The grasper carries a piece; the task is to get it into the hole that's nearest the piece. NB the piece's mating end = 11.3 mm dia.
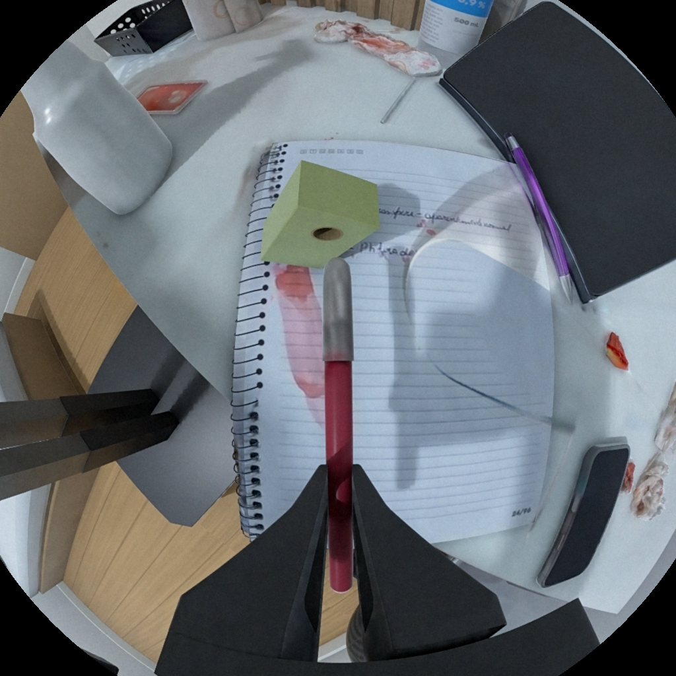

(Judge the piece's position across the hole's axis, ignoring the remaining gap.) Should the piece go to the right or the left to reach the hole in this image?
The left
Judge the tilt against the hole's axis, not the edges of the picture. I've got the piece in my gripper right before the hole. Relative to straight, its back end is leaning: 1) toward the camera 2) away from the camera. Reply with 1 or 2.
1
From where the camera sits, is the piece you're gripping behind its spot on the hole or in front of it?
In front
